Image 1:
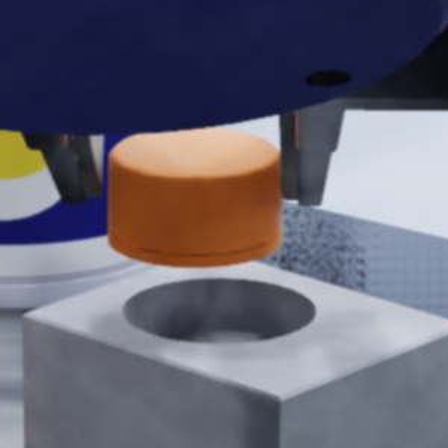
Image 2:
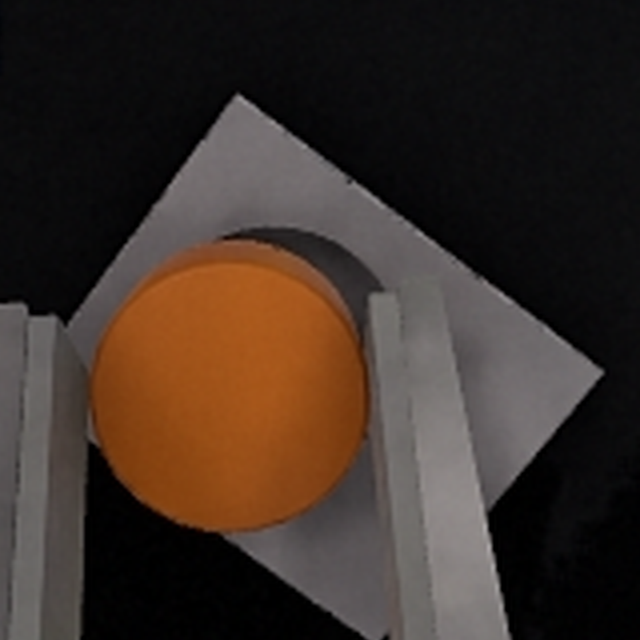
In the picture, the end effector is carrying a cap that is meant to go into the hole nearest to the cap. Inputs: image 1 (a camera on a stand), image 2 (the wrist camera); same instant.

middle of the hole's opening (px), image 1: [219, 310]
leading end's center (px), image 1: [194, 241]
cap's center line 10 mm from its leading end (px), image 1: [195, 190]
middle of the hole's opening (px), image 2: [273, 354]
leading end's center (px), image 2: [235, 364]
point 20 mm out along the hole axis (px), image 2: [271, 390]
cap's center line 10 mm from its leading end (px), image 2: [231, 383]
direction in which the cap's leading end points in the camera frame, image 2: [0.04, -0.15, 0.99]
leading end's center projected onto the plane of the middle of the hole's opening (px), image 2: [239, 343]
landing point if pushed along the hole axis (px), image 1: [194, 306]
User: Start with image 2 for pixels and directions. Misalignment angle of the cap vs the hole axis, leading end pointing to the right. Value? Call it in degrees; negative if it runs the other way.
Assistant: 0
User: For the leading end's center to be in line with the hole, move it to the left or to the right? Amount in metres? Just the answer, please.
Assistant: right, 0.005 m
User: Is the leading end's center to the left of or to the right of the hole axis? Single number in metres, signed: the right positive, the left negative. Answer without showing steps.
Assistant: -0.005
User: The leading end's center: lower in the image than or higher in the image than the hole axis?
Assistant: higher
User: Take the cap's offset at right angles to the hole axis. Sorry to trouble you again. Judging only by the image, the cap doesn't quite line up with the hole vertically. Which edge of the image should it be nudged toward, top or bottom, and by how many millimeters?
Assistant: Bottom, 1 mm
